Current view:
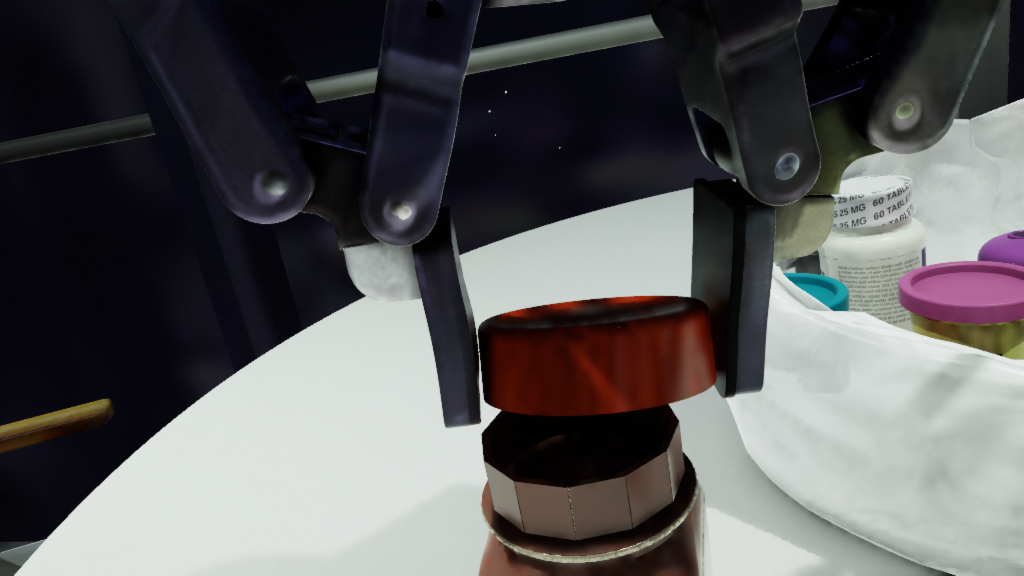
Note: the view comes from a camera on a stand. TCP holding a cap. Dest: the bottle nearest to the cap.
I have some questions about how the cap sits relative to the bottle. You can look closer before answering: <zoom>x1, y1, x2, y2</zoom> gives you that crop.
<zoom>450, 136, 890, 576</zoom>
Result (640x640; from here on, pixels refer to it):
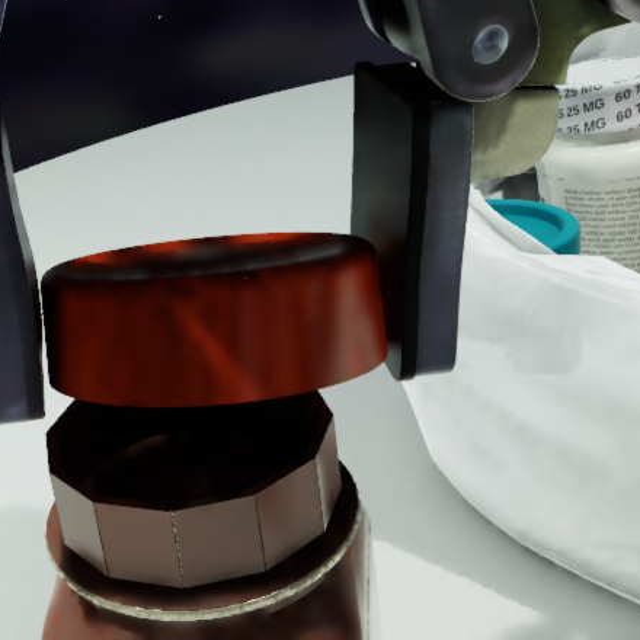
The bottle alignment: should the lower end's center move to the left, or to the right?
Left
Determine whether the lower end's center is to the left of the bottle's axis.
No
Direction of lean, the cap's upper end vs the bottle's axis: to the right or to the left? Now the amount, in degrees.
Right, 4°
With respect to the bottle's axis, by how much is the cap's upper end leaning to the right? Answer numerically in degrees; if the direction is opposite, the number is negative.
+4
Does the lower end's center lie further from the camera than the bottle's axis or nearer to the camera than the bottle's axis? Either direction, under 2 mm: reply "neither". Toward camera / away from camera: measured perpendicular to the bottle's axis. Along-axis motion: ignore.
Further
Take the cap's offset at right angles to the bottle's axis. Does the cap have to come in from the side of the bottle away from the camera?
Yes
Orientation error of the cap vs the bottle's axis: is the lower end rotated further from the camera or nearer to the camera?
Nearer
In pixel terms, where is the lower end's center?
(214, 362)
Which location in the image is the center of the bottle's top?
(184, 422)
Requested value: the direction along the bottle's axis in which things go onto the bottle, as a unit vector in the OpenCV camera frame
[0.18, 0.94, 0.30]
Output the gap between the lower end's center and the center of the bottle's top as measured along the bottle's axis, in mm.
6.6 mm
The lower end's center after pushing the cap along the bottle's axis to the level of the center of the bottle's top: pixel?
(221, 406)
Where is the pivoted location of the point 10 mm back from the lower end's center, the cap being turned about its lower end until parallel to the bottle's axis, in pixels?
(203, 293)
